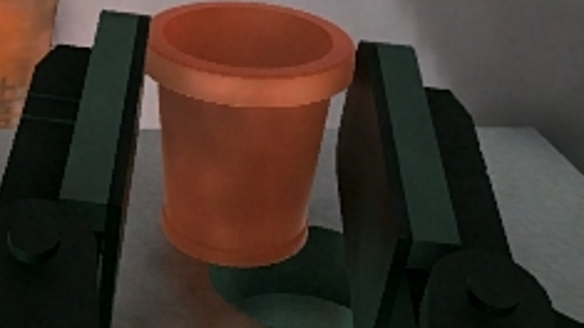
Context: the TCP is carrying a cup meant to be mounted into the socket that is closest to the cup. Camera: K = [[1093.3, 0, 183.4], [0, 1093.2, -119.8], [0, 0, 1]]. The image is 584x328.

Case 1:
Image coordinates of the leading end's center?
(234, 227)

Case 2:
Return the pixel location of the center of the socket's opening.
(305, 274)

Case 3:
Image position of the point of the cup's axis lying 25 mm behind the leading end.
(245, 65)

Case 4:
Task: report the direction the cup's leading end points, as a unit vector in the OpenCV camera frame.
[-0.05, 0.97, 0.22]

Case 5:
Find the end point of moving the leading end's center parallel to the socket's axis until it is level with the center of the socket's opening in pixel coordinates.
(233, 239)

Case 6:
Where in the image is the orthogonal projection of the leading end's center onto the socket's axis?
(307, 262)

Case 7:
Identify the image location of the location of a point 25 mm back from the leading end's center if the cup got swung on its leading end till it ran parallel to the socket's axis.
(247, 64)

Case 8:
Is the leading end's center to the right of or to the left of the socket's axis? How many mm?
Left, 10.6 mm

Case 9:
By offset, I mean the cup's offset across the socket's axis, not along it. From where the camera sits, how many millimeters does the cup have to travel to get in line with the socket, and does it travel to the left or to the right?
10.6 mm, to the right

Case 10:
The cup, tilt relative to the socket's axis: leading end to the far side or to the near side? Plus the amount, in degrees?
Far side, 1 deg

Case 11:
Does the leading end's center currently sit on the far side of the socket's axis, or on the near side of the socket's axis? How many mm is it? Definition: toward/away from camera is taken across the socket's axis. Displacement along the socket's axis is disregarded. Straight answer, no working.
Far side, 6.8 mm

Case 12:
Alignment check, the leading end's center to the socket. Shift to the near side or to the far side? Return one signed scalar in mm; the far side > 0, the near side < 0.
-6.8
